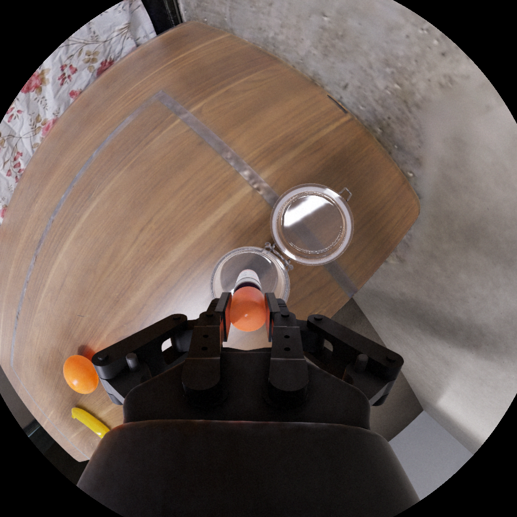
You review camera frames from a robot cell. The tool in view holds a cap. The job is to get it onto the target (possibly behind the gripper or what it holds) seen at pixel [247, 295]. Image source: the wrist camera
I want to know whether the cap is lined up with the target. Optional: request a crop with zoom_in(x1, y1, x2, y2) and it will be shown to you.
zoom_in(190, 230, 290, 330)
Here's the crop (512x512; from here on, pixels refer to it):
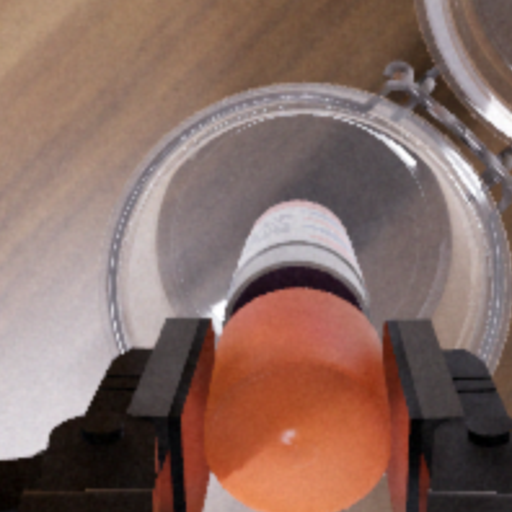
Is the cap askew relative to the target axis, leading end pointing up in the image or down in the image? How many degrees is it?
12.6° up
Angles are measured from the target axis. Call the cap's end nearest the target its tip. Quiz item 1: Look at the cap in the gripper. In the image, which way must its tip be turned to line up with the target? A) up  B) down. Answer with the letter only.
B
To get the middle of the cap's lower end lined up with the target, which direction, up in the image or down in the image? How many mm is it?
3.9 mm up
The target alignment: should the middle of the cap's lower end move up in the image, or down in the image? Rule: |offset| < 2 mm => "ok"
up
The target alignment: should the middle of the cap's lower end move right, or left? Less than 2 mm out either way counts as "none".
none
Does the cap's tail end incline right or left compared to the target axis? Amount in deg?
0.7° left
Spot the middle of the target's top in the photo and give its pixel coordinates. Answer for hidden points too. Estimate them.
(297, 335)
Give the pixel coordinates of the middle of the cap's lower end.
(299, 365)
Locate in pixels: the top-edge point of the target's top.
(296, 259)
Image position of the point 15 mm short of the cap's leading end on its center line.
(298, 411)
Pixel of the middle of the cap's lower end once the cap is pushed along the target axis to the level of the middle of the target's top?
(299, 358)
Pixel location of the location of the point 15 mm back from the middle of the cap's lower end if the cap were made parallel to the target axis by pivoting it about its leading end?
(299, 390)
